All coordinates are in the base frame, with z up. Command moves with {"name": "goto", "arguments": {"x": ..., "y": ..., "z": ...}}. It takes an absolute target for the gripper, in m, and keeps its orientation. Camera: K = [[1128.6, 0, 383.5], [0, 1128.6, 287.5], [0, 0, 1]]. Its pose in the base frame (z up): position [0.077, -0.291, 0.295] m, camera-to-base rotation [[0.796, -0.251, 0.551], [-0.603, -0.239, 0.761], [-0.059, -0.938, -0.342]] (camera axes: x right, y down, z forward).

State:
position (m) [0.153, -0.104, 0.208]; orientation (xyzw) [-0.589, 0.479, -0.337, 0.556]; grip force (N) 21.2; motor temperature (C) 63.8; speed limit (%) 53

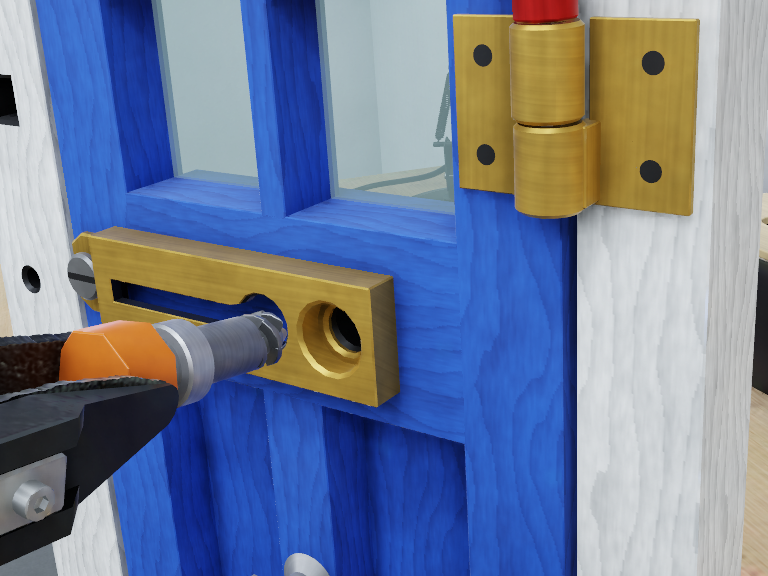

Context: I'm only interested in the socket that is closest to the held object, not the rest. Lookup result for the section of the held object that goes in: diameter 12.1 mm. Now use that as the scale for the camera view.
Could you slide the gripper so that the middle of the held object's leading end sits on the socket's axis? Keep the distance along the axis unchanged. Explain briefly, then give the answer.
Now at [0.153, -0.104, 0.208]
Move by [-0.001, 0.002, -0.009]
x: 0.153 - 0.001 = 0.152
y: -0.104 + 0.002 = -0.102
z: 0.208 - 0.009 = 0.199
Final answer: {"name": "goto", "arguments": {"x": 0.152, "y": -0.102, "z": 0.199}}

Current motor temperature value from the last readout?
63.8 C

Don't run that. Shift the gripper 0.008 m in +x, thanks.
{"name": "goto", "arguments": {"x": 0.161, "y": -0.104, "z": 0.208}}
